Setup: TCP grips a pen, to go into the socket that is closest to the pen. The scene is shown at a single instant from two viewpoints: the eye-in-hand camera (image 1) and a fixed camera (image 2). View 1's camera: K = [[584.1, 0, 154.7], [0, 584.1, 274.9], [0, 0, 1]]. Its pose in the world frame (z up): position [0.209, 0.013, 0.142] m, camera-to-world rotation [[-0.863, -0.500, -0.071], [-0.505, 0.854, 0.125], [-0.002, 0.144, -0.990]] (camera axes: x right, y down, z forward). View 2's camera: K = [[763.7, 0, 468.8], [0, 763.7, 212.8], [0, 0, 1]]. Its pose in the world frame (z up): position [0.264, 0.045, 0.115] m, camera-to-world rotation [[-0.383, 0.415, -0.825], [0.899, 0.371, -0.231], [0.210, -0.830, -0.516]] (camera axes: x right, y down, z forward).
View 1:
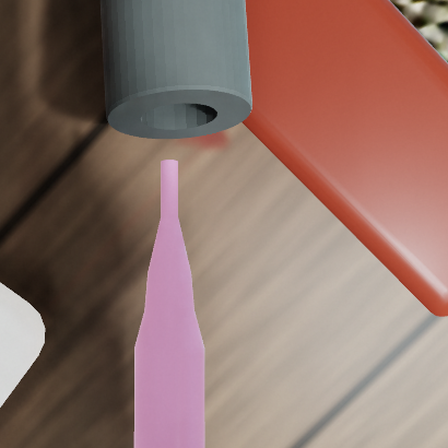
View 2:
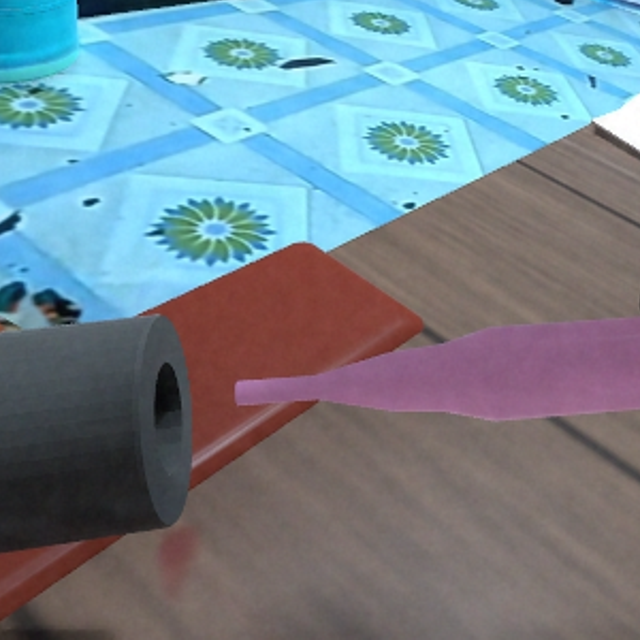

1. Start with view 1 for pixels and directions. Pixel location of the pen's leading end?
(169, 161)
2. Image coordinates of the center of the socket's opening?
(179, 117)
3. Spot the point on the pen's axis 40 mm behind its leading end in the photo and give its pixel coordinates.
(169, 411)
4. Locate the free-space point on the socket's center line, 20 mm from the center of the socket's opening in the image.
(186, 233)
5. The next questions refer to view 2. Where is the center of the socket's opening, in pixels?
(169, 417)
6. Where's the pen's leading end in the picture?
(237, 393)
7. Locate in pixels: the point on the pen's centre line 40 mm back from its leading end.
(573, 366)
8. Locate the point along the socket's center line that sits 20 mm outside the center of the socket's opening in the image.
(337, 394)
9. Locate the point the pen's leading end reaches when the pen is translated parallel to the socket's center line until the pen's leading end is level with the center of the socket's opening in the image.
(157, 403)
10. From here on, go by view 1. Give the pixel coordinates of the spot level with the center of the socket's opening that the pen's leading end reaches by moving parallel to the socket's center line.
(166, 108)
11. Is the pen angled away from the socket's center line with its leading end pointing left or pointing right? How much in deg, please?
Right, 3 degrees
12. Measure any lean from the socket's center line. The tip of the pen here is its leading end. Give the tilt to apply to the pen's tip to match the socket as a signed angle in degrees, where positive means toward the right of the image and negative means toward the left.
-3°
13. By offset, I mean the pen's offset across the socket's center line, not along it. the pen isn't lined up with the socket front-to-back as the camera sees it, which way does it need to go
back, away from the camera
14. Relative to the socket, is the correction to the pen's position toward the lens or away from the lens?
Away from the lens
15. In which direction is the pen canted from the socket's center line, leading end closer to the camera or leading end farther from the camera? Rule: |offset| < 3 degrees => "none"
none
